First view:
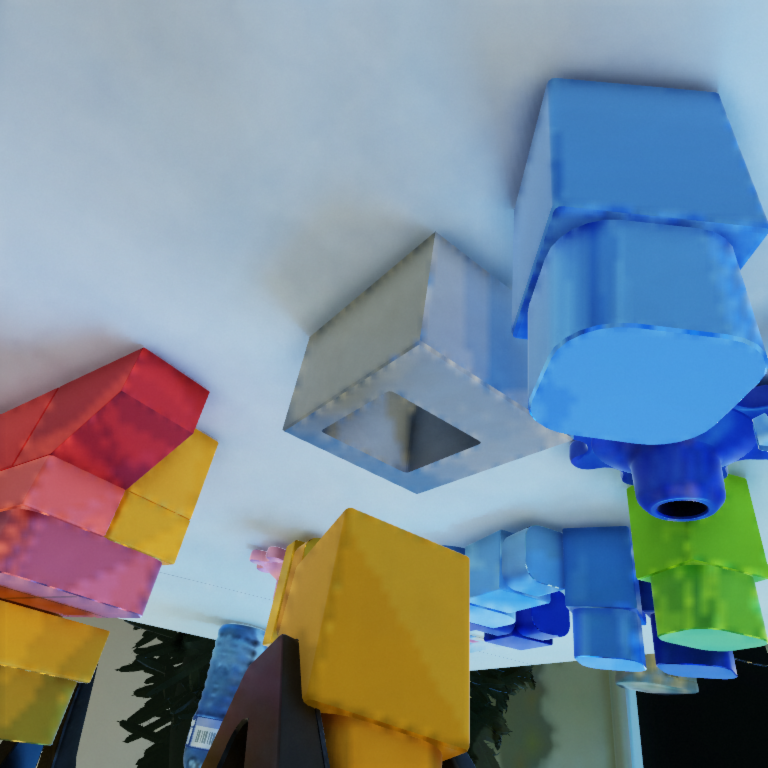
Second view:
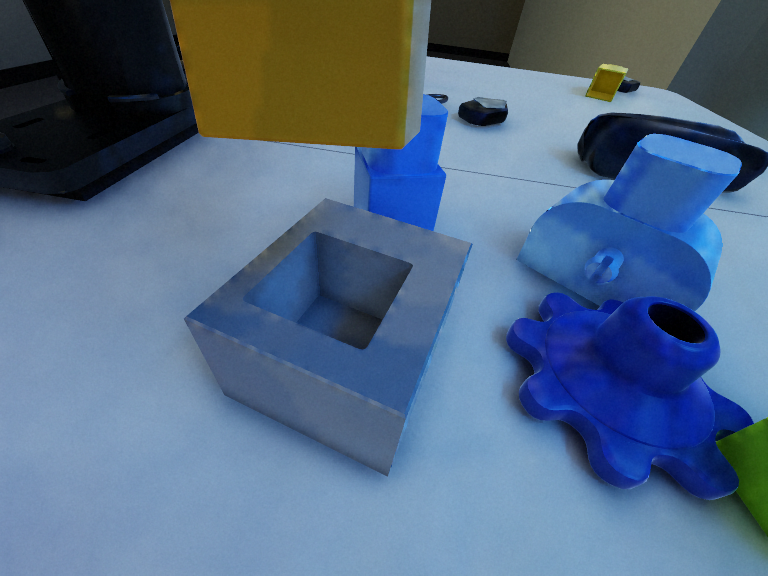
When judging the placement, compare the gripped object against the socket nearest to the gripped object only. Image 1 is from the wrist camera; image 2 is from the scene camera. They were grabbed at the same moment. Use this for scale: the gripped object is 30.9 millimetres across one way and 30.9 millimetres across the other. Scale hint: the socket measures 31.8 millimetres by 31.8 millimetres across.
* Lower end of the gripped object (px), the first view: [379, 562]
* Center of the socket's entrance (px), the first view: [399, 436]
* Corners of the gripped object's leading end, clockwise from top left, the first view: [348, 505], [471, 557], [404, 609], [294, 567]
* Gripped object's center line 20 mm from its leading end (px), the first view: [366, 649]
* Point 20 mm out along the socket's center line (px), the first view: [388, 505]
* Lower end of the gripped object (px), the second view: [329, 134]
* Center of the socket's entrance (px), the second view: [334, 280]
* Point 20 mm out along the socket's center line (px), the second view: [333, 211]
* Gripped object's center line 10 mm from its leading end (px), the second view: [326, 68]
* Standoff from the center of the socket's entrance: 35 mm
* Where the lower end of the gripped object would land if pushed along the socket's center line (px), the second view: [333, 275]
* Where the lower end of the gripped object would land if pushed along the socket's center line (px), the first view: [399, 433]
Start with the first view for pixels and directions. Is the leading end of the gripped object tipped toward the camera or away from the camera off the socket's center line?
Away
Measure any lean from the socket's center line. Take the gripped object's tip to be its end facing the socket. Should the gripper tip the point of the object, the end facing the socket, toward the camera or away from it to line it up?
Toward the camera
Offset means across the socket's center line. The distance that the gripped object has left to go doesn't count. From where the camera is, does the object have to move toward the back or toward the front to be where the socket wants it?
back
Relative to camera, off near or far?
Near
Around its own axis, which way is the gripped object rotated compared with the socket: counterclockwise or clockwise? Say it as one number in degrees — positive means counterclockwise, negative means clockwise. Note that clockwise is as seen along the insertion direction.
12
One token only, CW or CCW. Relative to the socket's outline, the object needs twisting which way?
CW
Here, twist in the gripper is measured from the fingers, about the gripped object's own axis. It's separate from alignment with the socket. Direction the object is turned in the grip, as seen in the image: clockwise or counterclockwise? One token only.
counterclockwise
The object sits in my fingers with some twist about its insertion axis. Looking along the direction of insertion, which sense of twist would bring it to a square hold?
Clockwise
